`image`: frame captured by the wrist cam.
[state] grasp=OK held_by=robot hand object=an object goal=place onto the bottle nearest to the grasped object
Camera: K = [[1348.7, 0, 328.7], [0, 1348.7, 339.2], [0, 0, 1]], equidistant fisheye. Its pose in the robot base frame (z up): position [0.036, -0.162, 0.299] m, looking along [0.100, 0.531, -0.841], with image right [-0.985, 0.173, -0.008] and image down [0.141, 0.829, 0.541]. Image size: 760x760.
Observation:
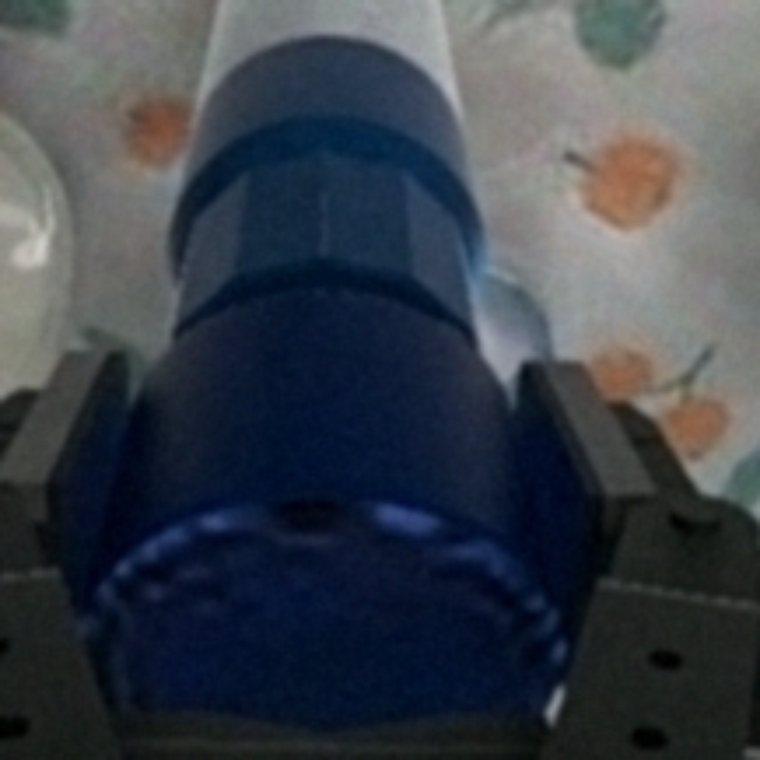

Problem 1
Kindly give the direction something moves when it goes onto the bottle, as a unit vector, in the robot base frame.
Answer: [0.00, 0.00, -1.00]
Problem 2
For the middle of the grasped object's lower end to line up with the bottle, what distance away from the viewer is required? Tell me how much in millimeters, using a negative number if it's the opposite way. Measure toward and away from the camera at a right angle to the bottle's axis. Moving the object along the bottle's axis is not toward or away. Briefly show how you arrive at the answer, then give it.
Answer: Leading end at (322, 449), bottle at (323, 402)
Gap along the axis ≈ 9.2 mm
Pushed straight on, it lands at (323, 404)
Its miss has a component of 2.1 px away from the viewer
Scale that way ≈ 6.61 px/mm
Offset = 2.1 / 6.61 = 0.3 mm
So: -0.3
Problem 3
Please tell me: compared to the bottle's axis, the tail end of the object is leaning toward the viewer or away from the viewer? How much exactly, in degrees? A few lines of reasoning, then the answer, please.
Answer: If it were straight, the object would be seen about 37° from end-on
It's seen about 41° from end-on
Its tail end leans 41 - 37 = 4° away from the viewer, so its leading end points toward the viewer
So: 4° away
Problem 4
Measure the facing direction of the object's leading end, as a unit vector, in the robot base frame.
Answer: [-0.01, -0.07, -1.00]
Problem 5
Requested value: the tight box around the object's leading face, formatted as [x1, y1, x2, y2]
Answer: [128, 289, 516, 582]
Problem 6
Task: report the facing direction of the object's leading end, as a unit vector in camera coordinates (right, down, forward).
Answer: [0.00, -0.60, 0.80]
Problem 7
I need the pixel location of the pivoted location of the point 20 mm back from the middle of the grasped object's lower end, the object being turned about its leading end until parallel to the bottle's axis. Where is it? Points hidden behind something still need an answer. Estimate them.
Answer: (320, 563)
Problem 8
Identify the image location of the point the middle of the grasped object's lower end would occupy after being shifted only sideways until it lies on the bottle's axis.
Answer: (322, 447)
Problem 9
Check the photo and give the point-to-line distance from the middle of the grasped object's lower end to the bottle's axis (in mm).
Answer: 0.3
